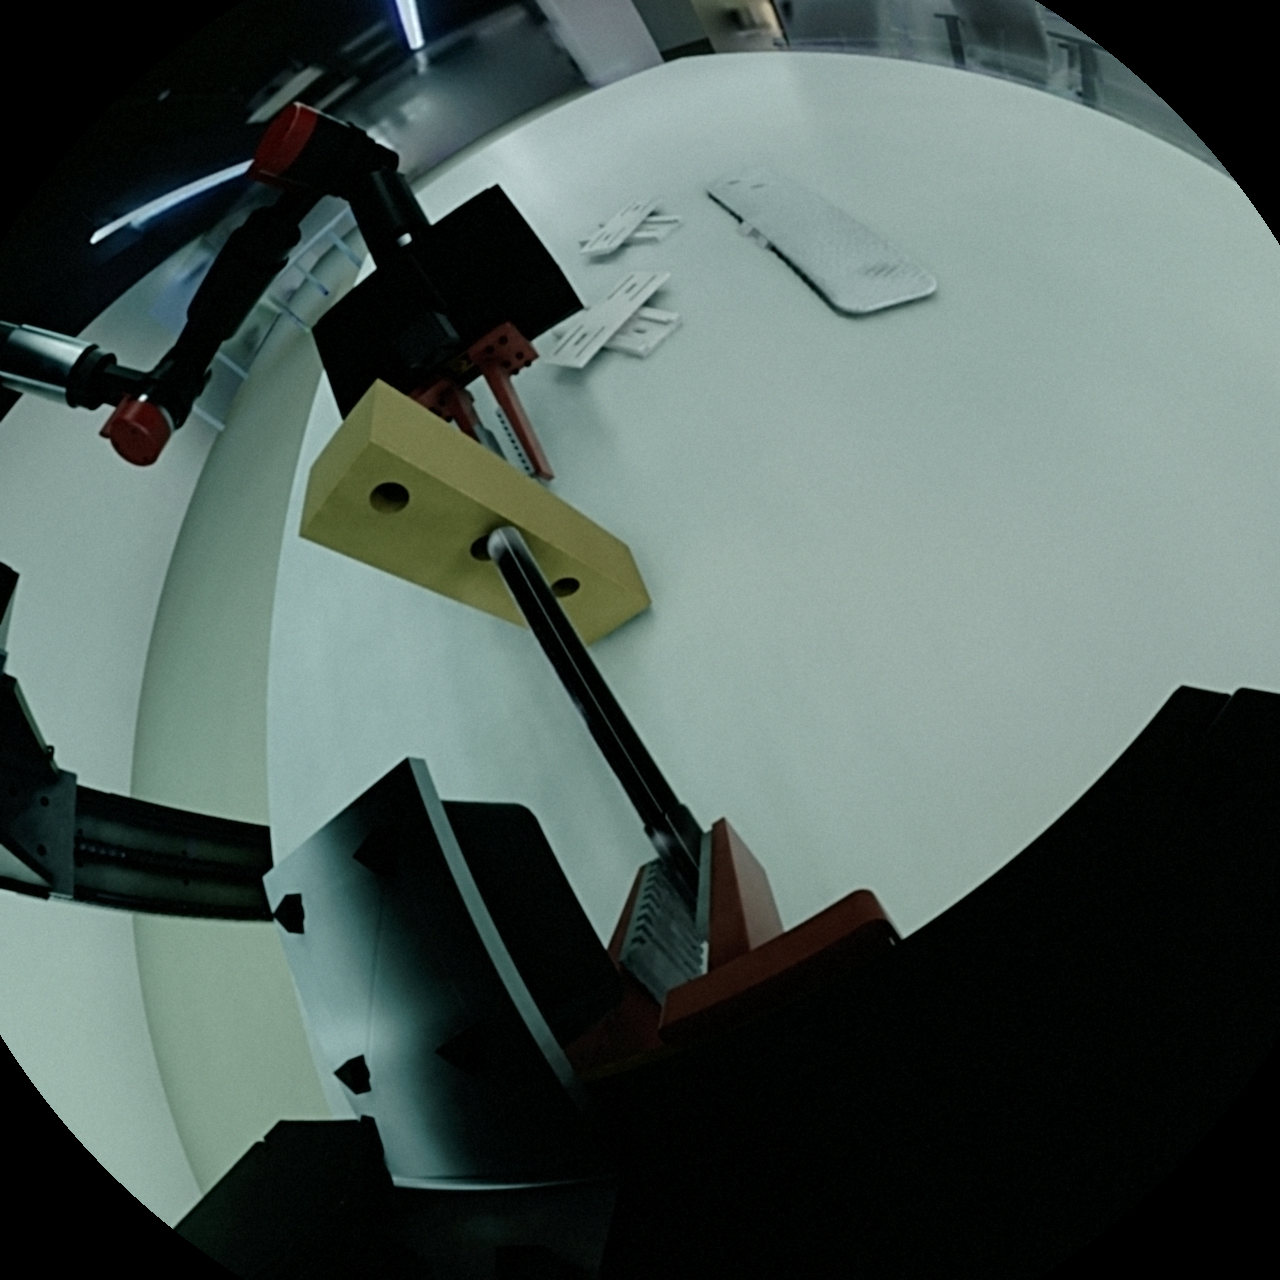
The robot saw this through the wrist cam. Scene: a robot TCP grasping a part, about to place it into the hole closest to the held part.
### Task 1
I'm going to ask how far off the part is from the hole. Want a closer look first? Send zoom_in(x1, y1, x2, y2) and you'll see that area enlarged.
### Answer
zoom_in(390, 450, 570, 630)
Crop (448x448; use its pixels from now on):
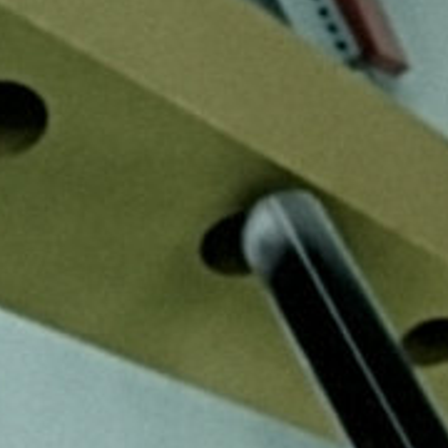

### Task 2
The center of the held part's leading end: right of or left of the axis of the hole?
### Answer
right

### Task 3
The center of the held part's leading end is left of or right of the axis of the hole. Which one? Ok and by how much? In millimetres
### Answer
right, 4.7 mm

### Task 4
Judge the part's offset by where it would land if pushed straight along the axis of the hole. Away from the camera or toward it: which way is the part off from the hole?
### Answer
toward

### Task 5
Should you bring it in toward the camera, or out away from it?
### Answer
Out away from it

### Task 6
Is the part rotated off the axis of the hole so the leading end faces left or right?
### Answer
left

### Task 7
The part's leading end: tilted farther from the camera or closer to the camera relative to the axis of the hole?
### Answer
closer
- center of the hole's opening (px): (243, 245)
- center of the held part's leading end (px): (274, 215)
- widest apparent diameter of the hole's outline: 89 px
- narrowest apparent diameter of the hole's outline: 61 px
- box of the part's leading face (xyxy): [235, 184, 313, 246]
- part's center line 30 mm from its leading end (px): (375, 396)
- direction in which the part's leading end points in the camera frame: [-0.51, -0.78, 0.35]
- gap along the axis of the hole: 3.6 mm
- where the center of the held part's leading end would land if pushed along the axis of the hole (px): (270, 196)
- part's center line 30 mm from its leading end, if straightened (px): (316, 404)
